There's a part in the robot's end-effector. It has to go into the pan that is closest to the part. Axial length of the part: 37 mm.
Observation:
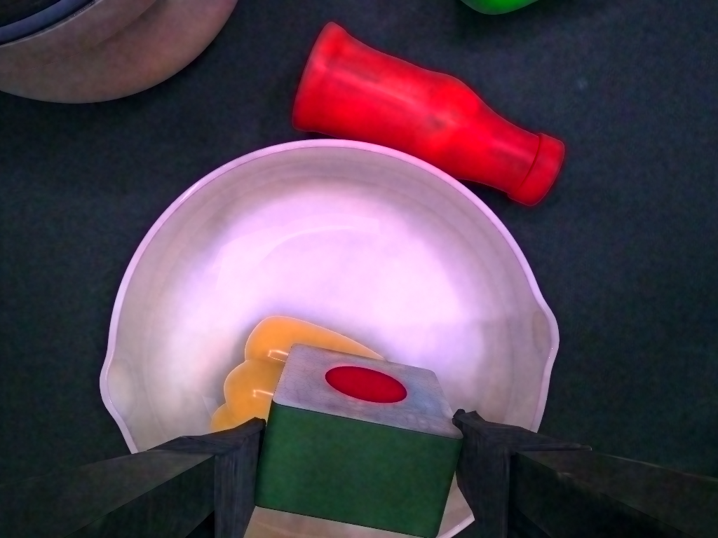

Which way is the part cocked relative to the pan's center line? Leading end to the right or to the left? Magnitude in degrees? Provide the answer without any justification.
1° left

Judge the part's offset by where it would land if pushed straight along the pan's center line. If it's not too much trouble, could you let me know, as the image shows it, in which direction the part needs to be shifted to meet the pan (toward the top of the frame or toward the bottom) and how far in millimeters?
Toward the top of the frame, 8.1 mm

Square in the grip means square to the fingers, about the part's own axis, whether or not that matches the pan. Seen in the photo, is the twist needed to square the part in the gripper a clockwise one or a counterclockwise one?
It's a counterclockwise twist.

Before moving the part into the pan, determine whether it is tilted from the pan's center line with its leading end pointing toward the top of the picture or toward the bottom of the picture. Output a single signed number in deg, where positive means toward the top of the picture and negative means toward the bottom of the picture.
6

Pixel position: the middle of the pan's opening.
[329, 359]

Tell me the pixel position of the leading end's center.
[355, 394]

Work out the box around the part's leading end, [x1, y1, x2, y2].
[277, 341, 433, 444]

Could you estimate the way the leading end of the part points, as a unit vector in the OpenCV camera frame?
[-0.02, -0.16, 0.99]

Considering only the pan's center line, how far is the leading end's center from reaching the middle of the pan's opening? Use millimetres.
Can't tell exactly when looking along the axis: probably 0 to 6 mm. A side view would help.

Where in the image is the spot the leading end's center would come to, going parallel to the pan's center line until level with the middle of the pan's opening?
[355, 389]

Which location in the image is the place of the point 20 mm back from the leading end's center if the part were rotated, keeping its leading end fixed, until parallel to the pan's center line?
[354, 421]
